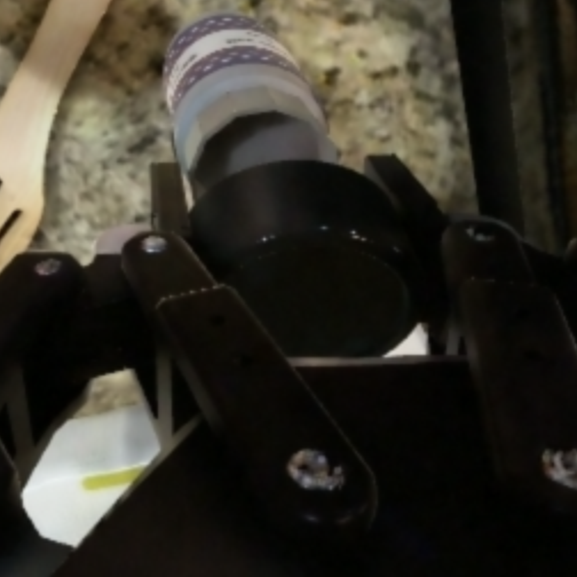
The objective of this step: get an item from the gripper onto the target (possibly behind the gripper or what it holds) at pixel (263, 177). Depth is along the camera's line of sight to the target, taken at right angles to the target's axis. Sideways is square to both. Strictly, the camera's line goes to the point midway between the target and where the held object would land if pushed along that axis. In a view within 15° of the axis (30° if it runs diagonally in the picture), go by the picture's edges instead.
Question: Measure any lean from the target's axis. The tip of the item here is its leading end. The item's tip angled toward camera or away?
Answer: toward
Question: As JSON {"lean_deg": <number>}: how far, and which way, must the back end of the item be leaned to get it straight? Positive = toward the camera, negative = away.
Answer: {"lean_deg": 15}
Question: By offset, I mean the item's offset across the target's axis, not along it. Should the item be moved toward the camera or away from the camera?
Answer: away from the camera
